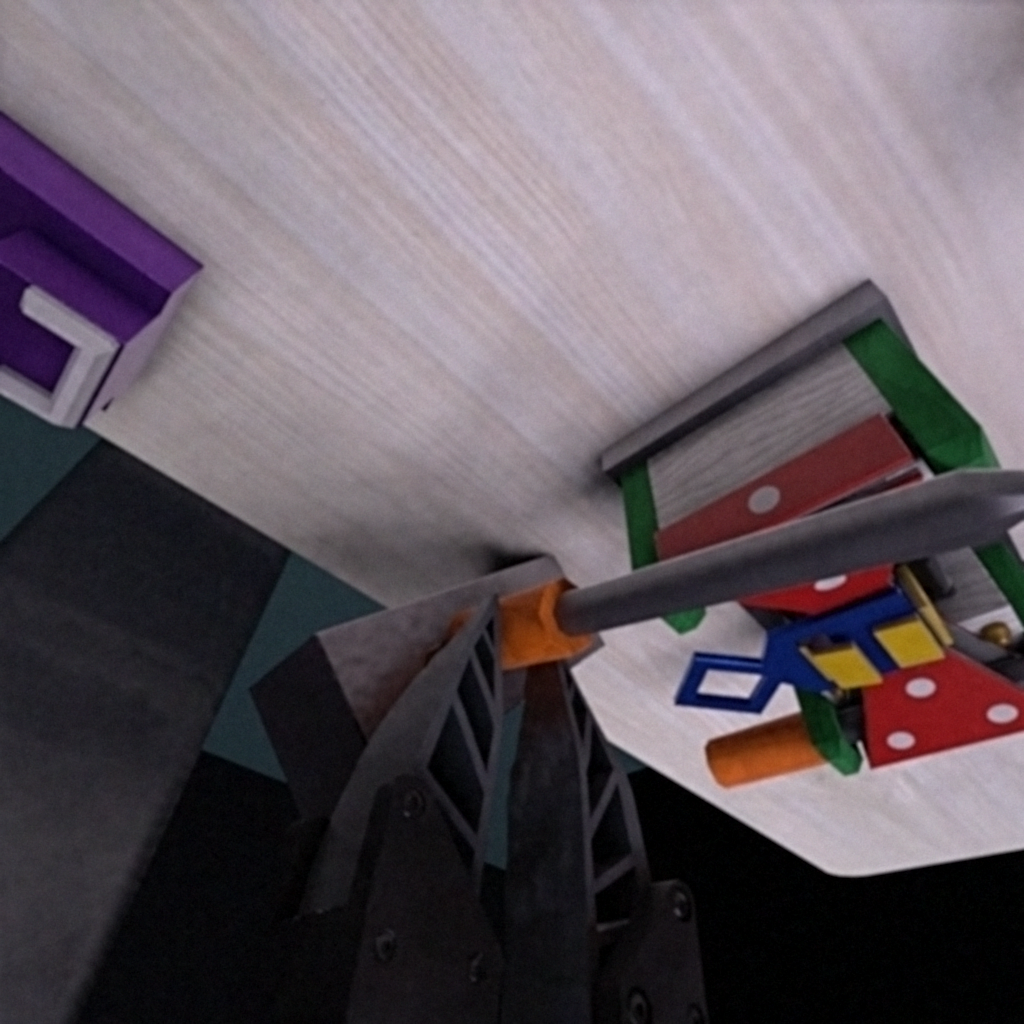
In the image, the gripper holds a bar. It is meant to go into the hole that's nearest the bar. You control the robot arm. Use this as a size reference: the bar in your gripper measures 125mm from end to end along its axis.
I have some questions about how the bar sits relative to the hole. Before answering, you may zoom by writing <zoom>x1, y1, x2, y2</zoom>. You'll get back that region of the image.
<zoom>340, 460, 670, 790</zoom>
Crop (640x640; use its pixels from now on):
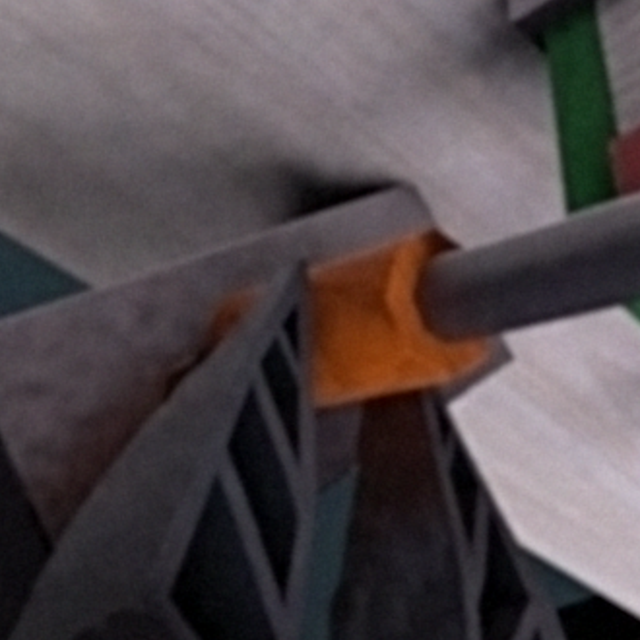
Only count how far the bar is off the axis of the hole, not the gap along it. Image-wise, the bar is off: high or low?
High
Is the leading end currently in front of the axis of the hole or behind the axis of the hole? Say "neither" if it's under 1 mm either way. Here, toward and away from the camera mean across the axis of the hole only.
Behind
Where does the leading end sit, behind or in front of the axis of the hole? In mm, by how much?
9.1 mm behind
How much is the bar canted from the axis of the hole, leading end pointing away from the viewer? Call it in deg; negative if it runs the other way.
+12
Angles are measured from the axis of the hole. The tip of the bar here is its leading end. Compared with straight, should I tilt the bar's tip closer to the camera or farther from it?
Closer to the camera.
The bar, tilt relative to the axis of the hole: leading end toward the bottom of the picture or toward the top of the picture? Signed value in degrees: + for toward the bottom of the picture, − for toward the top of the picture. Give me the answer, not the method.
-10
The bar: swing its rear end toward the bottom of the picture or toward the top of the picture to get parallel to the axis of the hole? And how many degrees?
10° up
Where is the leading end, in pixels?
(255, 352)
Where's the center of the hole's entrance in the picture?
(216, 418)
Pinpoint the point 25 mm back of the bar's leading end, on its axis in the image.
(369, 321)
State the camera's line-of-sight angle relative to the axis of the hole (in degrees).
44
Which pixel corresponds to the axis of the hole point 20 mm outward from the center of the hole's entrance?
(312, 361)
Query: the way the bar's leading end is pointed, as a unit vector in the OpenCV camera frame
[-0.63, 0.31, 0.71]
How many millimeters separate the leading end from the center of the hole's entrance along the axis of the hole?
3.9 mm
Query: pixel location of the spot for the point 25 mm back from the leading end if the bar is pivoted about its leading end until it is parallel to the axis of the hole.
(375, 276)
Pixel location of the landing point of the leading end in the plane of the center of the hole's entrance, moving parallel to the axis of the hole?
(238, 363)
